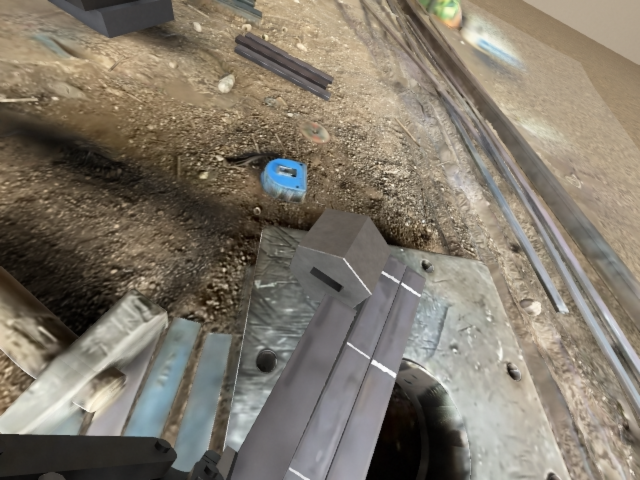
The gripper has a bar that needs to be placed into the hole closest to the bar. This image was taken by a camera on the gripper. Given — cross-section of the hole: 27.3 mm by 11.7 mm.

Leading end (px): [339, 303]
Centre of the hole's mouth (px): [326, 279]
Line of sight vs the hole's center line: 61°
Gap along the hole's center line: 11.7 mm
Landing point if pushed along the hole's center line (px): [346, 291]
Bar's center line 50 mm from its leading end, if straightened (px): [303, 371]
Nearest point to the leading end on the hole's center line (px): [318, 291]
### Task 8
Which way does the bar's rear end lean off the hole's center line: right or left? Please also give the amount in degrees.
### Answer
Right, 1°
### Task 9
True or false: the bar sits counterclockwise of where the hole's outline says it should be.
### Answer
True.
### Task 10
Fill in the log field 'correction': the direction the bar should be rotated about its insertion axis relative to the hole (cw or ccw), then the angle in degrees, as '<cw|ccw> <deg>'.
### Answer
cw 7
